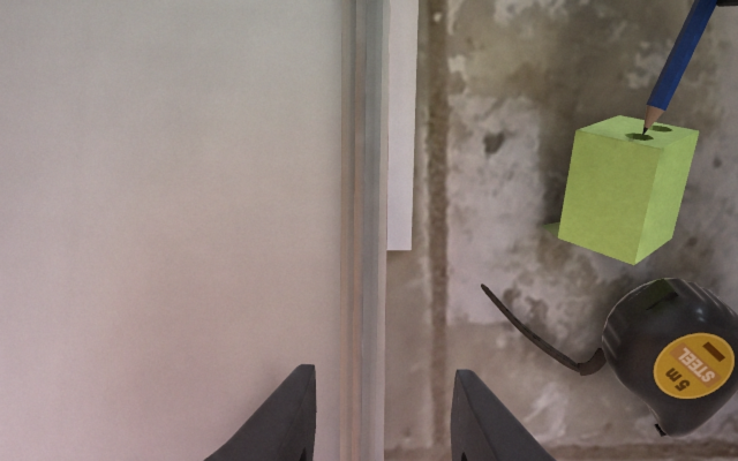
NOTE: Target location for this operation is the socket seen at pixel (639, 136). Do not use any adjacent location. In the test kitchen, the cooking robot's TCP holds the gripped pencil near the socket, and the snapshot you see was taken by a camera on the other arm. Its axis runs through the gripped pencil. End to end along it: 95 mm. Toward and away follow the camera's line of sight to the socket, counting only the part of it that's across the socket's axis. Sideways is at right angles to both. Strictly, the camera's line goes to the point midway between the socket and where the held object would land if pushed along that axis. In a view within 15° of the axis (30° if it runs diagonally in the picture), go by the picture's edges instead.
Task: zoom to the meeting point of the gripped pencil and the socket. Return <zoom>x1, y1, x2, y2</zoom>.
<zoom>580, 60, 710, 190</zoom>
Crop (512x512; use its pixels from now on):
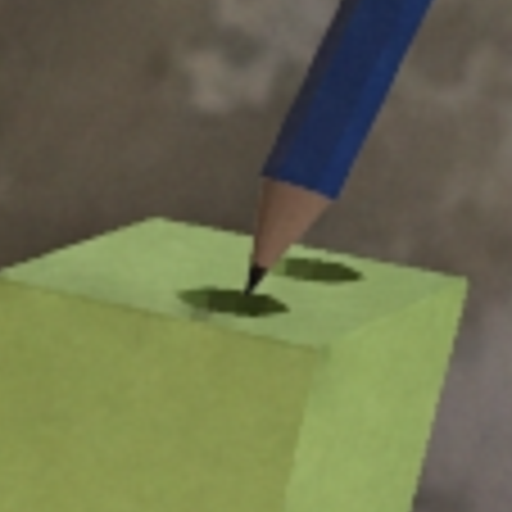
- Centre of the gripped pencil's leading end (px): [246, 295]
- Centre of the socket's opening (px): [231, 301]
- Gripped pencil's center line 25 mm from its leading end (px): [364, 46]
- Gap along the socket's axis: 2.6 mm
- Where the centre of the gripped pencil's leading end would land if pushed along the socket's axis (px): [240, 321]
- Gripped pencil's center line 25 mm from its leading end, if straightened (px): [302, 36]
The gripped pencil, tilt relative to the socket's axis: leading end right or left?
Left
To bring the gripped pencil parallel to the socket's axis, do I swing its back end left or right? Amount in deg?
Left, 12.7°
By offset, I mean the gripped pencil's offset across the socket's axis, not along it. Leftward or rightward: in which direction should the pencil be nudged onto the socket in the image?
Leftward
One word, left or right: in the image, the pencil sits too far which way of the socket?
right
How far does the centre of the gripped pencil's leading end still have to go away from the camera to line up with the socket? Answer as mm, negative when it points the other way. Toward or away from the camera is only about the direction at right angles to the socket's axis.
7.2
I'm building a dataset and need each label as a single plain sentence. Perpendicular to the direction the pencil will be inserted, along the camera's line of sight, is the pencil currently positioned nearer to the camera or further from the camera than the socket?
It is positioned nearer to the camera.
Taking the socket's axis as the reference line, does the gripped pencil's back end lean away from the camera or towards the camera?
Away
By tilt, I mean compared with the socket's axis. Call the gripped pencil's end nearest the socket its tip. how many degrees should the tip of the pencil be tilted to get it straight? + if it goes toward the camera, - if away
-13.5°
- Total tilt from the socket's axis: 18.4°
